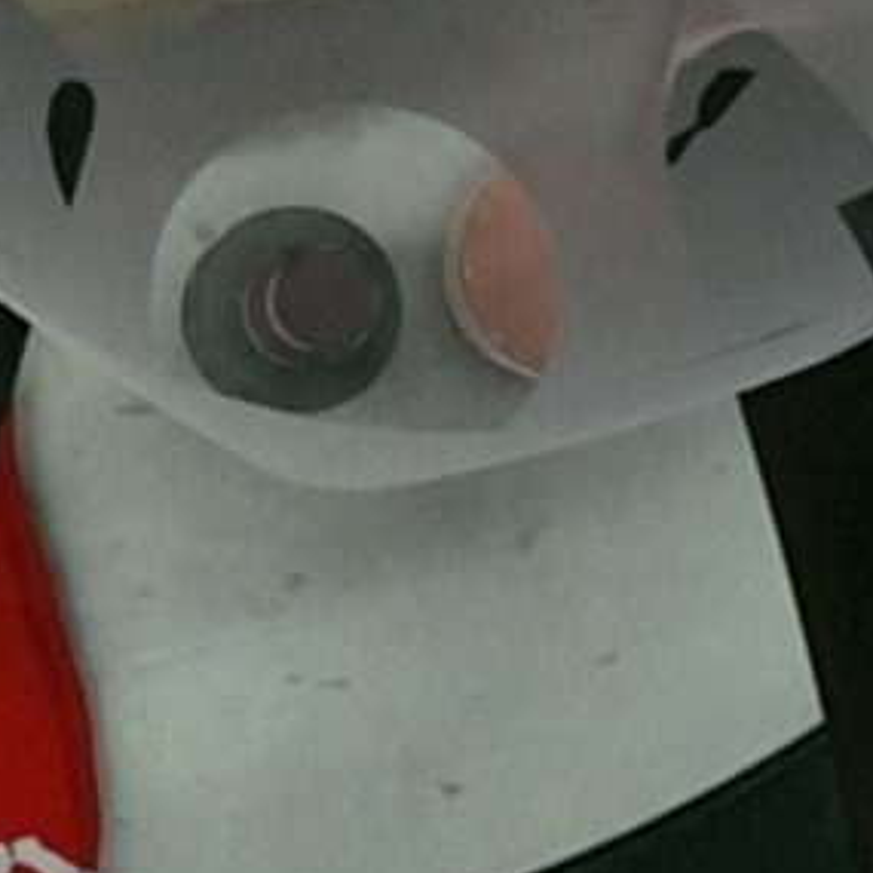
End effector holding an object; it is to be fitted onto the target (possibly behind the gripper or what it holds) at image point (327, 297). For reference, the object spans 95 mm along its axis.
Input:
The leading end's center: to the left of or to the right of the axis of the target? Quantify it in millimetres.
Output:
0.2 mm right

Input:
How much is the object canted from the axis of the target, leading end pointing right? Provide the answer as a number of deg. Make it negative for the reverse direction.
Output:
7

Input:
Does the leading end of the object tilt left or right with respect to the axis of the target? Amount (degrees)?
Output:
7° right

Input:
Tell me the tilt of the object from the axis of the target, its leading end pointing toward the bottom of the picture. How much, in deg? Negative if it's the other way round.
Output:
10

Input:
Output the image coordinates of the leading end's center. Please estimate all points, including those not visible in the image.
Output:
(356, 287)

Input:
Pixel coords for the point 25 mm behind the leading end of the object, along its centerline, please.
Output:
(366, 227)

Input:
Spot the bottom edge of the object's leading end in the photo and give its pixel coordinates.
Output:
(358, 490)

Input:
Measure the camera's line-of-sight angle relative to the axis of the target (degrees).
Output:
8

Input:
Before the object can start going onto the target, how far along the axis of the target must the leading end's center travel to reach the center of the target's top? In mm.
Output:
Hard to tell from nearly end-on: about 13 to 28 mm. A look from the side would help.

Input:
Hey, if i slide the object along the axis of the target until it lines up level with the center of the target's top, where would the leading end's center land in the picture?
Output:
(328, 298)

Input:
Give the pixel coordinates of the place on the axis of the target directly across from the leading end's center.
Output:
(354, 286)

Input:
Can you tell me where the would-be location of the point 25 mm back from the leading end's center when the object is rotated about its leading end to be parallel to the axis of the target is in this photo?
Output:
(398, 269)
